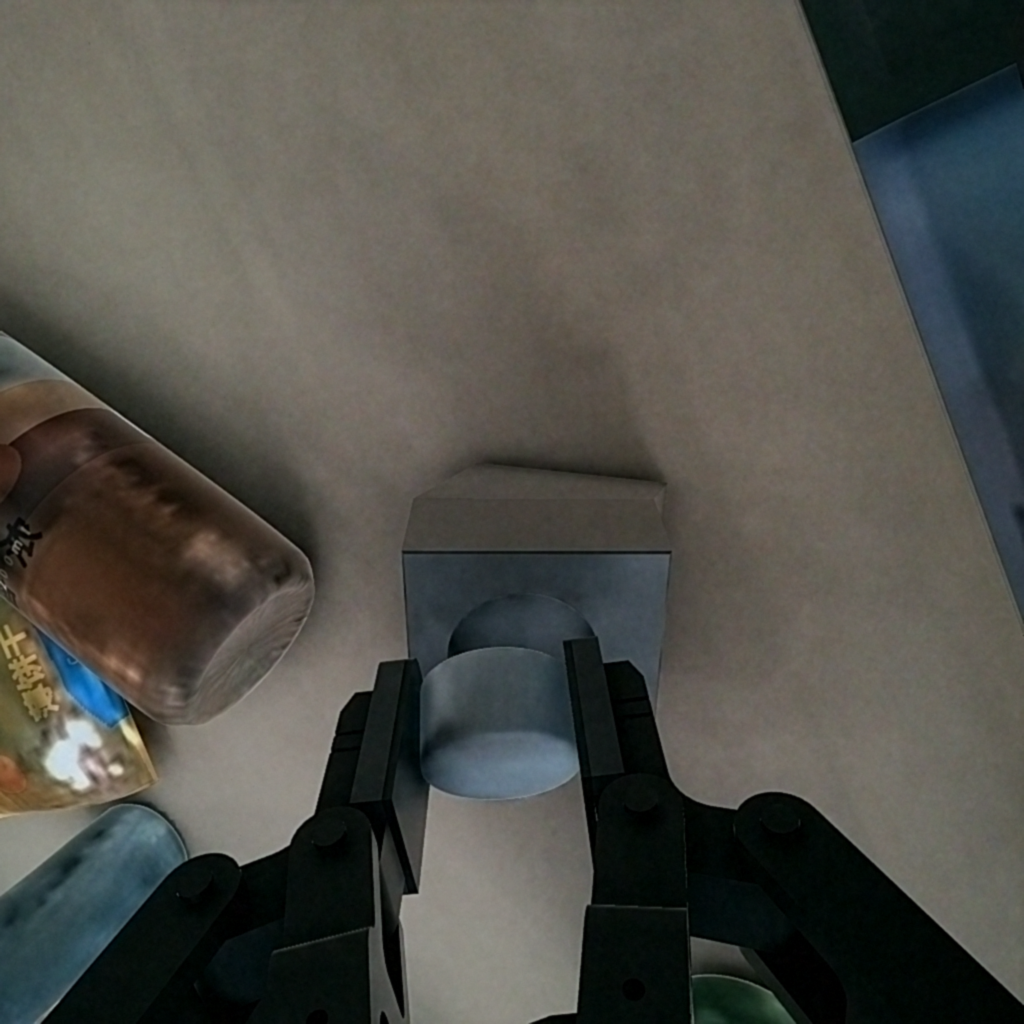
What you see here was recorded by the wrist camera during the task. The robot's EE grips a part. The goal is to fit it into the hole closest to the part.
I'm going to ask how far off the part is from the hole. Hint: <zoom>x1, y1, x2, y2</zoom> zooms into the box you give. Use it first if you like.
<zoom>290, 450, 750, 910</zoom>
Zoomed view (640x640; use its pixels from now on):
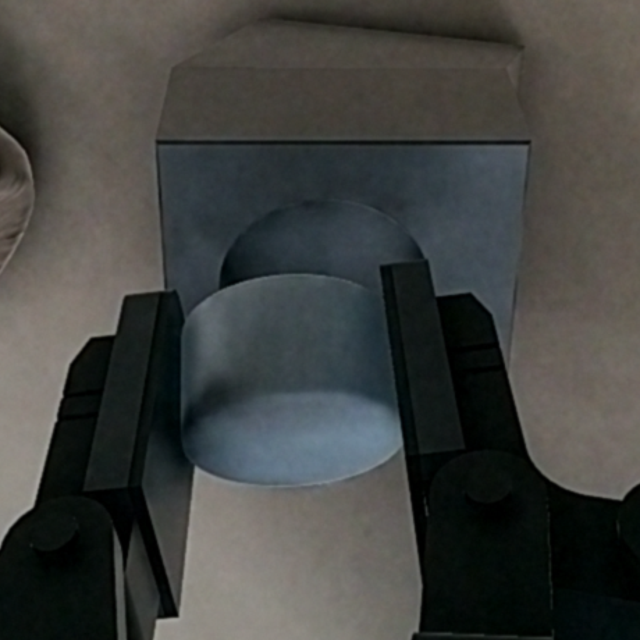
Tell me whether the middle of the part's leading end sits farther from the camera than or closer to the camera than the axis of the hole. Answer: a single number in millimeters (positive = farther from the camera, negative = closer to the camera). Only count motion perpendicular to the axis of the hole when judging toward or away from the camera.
-10
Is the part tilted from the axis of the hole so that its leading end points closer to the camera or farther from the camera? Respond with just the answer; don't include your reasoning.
Closer
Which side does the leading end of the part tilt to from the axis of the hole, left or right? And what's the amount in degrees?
Left, 3.6 degrees
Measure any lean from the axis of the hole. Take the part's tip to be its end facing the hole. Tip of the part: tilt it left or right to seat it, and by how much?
Right by 3.6°
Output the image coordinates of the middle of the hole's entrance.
x=324, y=288
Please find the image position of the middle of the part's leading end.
x=288, y=326
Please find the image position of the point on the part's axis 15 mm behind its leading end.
x=294, y=429
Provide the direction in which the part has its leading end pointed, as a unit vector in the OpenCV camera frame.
[-0.07, -0.76, 0.64]
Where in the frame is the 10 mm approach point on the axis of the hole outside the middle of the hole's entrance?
x=325, y=328
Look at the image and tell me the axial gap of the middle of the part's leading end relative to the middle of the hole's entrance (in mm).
22 mm
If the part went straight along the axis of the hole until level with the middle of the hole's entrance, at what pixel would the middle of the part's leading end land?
x=290, y=238
